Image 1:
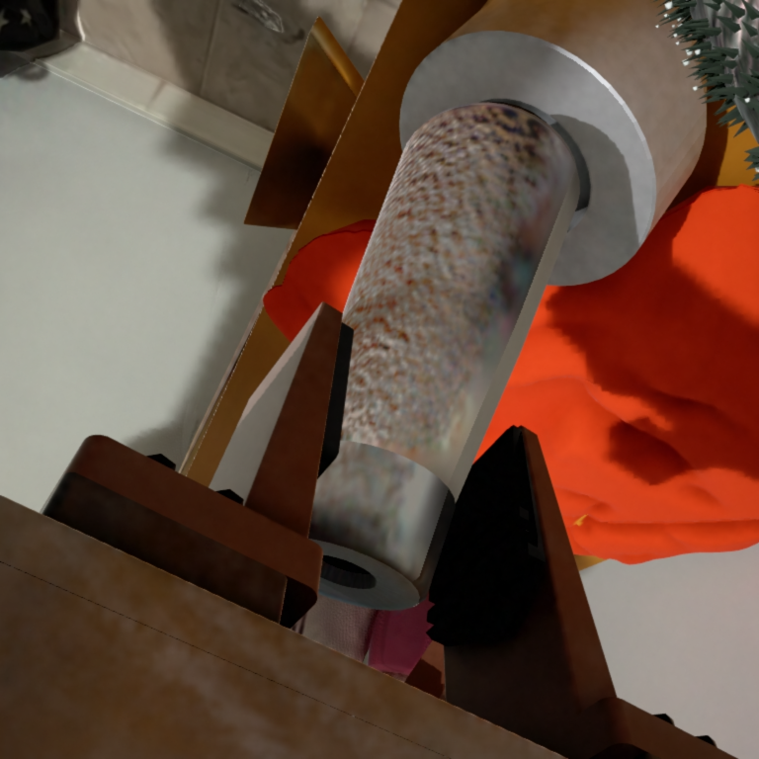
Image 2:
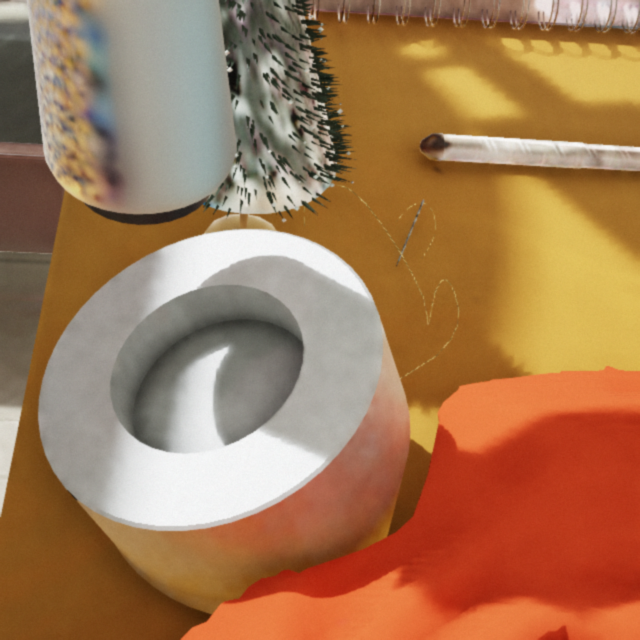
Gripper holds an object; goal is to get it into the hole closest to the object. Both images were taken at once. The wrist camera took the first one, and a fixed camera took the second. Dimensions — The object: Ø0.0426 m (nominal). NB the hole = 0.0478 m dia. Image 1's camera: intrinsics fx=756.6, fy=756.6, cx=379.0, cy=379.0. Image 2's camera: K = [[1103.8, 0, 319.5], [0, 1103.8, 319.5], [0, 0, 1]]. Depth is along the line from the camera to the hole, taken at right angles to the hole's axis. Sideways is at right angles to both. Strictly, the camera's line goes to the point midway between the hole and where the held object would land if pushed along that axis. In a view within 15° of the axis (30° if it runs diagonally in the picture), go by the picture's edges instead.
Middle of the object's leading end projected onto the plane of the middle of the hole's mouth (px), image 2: (190, 267)

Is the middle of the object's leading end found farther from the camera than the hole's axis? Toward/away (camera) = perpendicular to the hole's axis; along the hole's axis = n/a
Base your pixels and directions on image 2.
Yes

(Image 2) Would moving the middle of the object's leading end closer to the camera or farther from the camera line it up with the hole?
Closer
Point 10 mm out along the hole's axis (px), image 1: (499, 192)
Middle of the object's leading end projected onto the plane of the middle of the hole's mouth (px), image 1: (558, 92)
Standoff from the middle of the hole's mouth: 32.1 mm
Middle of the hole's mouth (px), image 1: (515, 173)
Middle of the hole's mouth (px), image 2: (205, 364)
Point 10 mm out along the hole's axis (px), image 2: (191, 340)
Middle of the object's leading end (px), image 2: (145, 181)

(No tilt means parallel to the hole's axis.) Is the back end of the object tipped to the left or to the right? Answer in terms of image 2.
right
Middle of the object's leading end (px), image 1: (498, 157)
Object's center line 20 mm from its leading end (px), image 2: (137, 110)
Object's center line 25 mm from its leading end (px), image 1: (472, 226)
